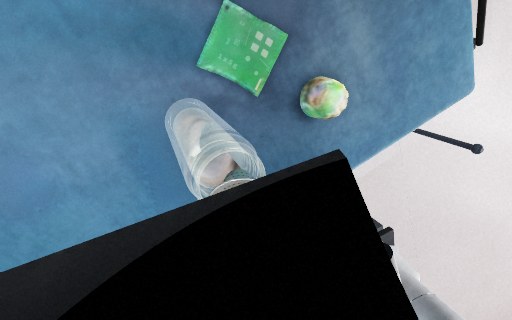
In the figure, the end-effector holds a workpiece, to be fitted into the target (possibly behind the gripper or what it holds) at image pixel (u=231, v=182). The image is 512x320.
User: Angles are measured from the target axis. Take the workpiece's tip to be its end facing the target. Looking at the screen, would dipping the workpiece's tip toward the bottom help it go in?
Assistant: Yes

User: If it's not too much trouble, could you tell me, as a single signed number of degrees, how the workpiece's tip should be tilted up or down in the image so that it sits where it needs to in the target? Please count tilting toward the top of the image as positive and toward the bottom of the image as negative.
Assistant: -14°

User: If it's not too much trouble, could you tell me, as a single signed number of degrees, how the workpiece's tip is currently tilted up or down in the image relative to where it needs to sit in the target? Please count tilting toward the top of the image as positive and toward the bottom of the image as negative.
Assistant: +14°

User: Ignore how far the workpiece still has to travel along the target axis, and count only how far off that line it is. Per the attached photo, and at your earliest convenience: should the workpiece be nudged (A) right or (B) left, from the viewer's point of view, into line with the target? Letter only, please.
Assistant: B

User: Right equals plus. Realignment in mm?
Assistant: -3.5 mm

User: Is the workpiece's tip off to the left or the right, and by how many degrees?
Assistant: The right, 13°

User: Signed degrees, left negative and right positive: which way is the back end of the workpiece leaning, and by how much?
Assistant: -13°

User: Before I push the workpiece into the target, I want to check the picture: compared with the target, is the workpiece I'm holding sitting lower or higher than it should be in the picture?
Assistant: higher
